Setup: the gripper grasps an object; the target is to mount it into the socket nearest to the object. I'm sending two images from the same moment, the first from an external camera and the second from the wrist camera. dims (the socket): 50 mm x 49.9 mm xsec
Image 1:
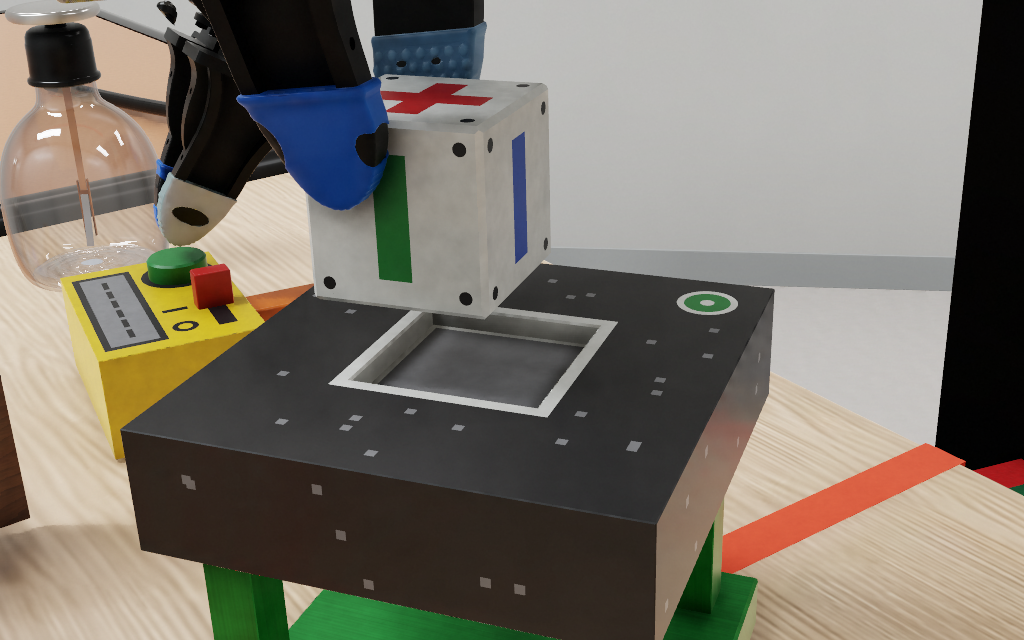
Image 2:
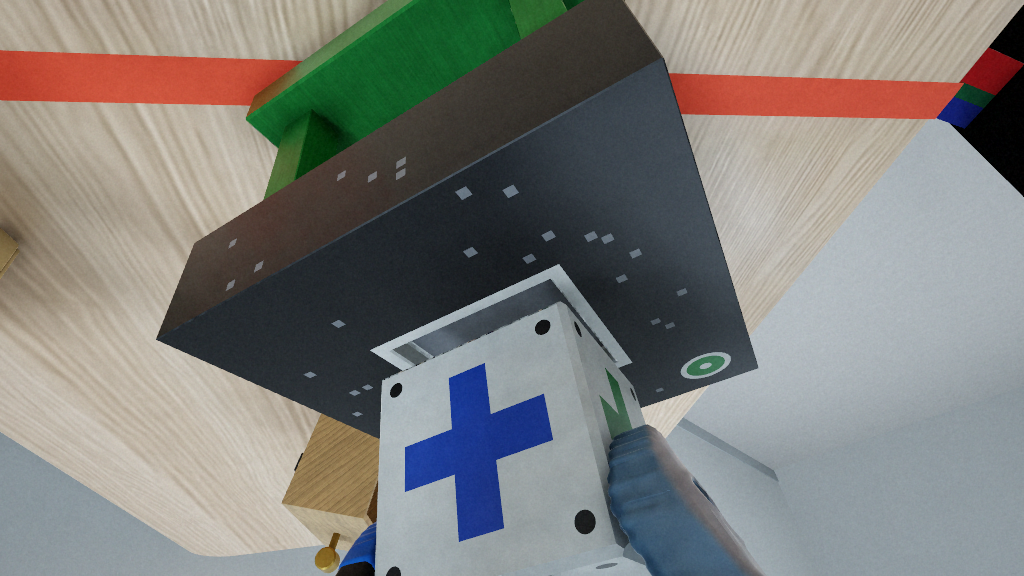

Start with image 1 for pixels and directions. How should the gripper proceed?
Move the object 0.0102 m right and 0.0117 m closer to the camera. Then guide it straight in.

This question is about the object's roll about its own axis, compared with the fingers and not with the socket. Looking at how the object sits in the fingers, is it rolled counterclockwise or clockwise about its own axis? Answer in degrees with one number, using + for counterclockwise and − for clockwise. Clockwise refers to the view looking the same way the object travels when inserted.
-1
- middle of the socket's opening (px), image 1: (479, 351)
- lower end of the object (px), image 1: (436, 277)
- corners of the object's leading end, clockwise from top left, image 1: (312, 300), (394, 239), (552, 256), (487, 322)
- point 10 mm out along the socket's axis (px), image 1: (478, 316)
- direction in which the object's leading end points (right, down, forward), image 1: [0.03, 0.92, 0.39]
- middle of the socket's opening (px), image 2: (511, 356)
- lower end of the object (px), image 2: (515, 380)
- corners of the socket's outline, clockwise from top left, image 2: (391, 351), (551, 279), (616, 361), (483, 411)
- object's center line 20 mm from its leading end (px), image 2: (528, 457)
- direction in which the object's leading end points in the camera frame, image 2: [-0.14, -0.76, 0.64]
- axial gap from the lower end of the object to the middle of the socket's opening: 0.0167 m
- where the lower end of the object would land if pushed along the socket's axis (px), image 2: (507, 327)
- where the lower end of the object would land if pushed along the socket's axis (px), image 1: (440, 335)
